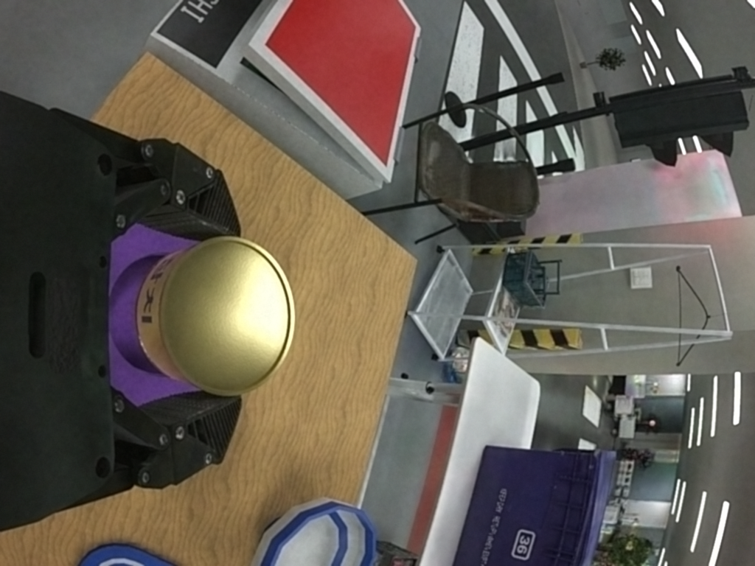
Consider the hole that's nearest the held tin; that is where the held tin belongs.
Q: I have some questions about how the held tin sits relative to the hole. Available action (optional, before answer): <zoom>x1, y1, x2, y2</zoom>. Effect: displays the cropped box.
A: <zoom>70, 220, 290, 440</zoom>
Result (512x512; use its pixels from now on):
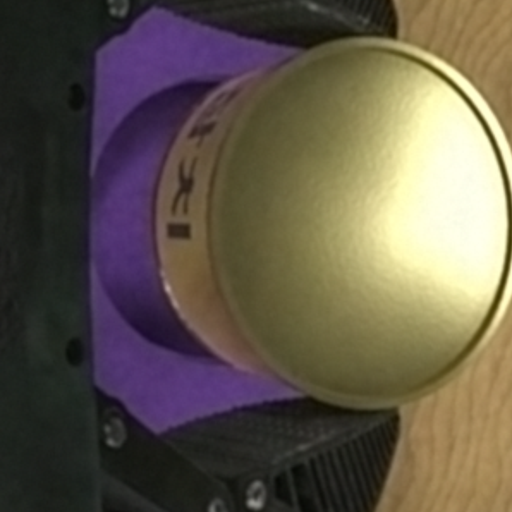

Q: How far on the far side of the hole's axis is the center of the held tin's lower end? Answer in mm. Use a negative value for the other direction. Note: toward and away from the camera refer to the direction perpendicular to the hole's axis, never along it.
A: 8.6

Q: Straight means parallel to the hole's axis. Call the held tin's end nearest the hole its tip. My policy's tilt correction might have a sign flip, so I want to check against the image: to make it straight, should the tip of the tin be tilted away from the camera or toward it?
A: The tip should be tilted away from the camera.

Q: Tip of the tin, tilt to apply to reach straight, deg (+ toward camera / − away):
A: -6°

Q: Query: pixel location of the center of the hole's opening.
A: (225, 220)

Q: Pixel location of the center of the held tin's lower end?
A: (296, 223)

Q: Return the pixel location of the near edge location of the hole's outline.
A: (86, 213)

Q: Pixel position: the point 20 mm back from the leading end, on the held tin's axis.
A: (336, 223)

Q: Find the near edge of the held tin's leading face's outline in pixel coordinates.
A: (149, 216)

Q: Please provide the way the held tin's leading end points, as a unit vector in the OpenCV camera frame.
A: [-0.81, 0.07, 0.59]

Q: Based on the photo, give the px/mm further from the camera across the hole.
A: 3.5

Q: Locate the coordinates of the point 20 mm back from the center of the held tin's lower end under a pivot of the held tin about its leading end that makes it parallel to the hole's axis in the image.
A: (327, 224)

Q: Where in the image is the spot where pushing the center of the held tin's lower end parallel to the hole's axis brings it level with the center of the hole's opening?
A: (254, 221)
